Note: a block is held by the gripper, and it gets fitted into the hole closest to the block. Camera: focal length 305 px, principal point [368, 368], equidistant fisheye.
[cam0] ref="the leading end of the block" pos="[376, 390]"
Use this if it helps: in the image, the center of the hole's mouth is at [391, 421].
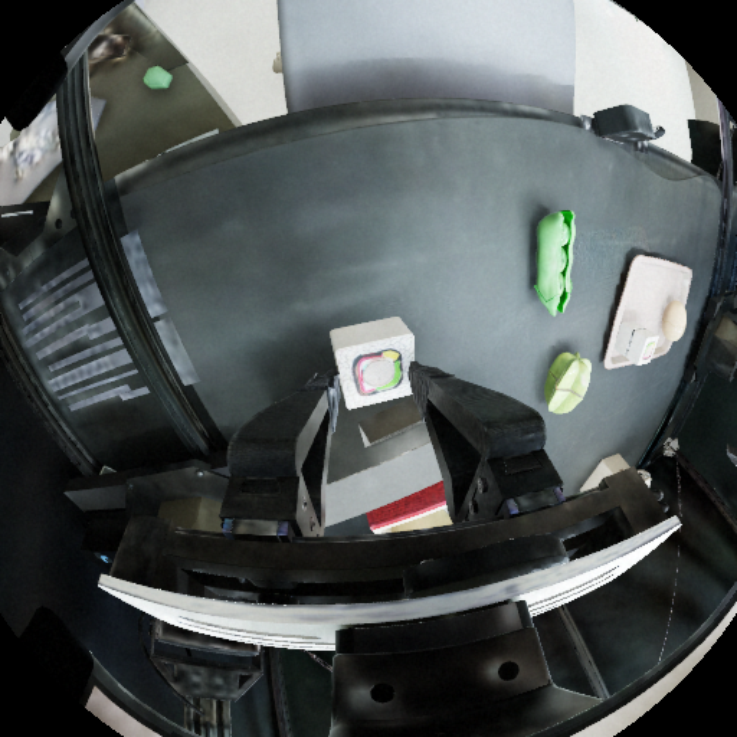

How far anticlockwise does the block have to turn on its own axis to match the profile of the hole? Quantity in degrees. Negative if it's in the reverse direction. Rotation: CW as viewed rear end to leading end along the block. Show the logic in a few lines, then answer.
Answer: Across its leading end, its midline runs from [343, 397] to [408, 382]
Matched to the hole, that would run from [343, 397] to [408, 382]
So it's rolled about 0°
Answer: 0
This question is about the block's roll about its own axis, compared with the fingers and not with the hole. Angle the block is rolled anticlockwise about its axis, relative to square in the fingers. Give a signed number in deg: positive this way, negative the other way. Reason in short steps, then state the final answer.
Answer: Across its leading end, its midline runs from [343, 397] to [408, 382]
Square in the fingers, that would run from [343, 394] to [410, 386]
So it's rolled about 10° anticlockwise
Answer: 10
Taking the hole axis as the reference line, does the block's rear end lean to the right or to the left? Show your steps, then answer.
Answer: Leading end at [376, 390]
30 mm back along its center line: [371, 342]
If it were straight, that would be at [356, 346]
The difference has a component of 15.2 px to the right
At about 2.04 px/mm, that's 15.2 / 2.04 = 7.5 mm
Its rear end leans asin(7.5 / 30) = 14° that way, so its leading end points to the left
Answer: right
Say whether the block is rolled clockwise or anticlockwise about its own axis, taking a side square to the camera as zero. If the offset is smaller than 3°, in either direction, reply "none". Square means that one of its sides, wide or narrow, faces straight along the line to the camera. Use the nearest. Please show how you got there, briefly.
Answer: Across its leading end, its midline runs from [343, 397] to [408, 382]
Square to the camera, that would run from [343, 393] to [410, 386]
So it's rolled about 11° anticlockwise
Answer: anticlockwise
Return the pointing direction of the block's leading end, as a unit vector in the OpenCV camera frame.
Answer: [0.10, 0.81, 0.57]
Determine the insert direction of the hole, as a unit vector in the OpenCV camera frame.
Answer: [0.35, 0.76, 0.55]
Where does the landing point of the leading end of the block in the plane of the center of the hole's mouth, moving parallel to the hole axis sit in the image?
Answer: [391, 421]
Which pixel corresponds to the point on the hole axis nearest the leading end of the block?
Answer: [376, 390]
